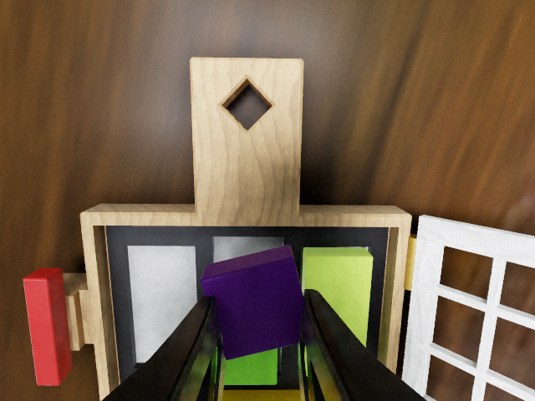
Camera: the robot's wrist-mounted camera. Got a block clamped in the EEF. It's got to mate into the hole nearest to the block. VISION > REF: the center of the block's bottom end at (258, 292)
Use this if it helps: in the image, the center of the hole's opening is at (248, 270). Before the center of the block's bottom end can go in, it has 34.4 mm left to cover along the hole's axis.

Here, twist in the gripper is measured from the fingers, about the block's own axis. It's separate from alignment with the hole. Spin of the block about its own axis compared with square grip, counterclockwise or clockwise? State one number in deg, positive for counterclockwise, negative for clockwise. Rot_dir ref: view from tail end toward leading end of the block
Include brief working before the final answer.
Across its leading end, its midline runs from (217, 302) to (299, 282)
Square in the fingers, that would run from (215, 293) to (300, 291)
So it's rolled about 13° counterclockwise
So: +13

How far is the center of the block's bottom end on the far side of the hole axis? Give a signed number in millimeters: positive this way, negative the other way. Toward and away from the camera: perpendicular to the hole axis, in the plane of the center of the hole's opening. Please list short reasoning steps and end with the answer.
Leading end at (258, 292), hole at (248, 270)
Gap along the axis ≈ 34.4 mm
Pushed straight in, it lands at (259, 253)
Its miss has a component of 17.0 px toward the camera
Scale that way ≈ 2.22 px/mm
Offset = 17.0 / 2.22 = 7.7 mm
So: -7.7

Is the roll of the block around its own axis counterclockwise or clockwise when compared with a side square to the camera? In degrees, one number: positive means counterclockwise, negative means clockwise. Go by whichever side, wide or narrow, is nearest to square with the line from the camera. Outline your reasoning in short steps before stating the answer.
Across its leading end, its midline runs from (217, 302) to (299, 282)
Square to the camera, that would run from (215, 293) to (300, 291)
So it's rolled about 14° counterclockwise
So: +14

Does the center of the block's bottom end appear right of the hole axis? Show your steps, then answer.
Leading end at (258, 292), hole at (248, 270)
Gap along the axis ≈ 34.4 mm
Pushed straight in, it lands at (259, 253)
Its miss has a component of 9.8 px right
Scale that way ≈ 2.36 px/mm
Offset = 9.8 / 2.36 = 4.2 mm
So: yes

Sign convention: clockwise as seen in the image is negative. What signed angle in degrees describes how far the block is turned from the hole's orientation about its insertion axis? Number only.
15
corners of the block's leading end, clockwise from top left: (205, 264), (289, 243), (308, 319), (228, 338)
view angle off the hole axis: 24°
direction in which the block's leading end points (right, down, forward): [-0.03, -0.22, 0.98]
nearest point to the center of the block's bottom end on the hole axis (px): (243, 313)
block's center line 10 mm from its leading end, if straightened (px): (257, 308)
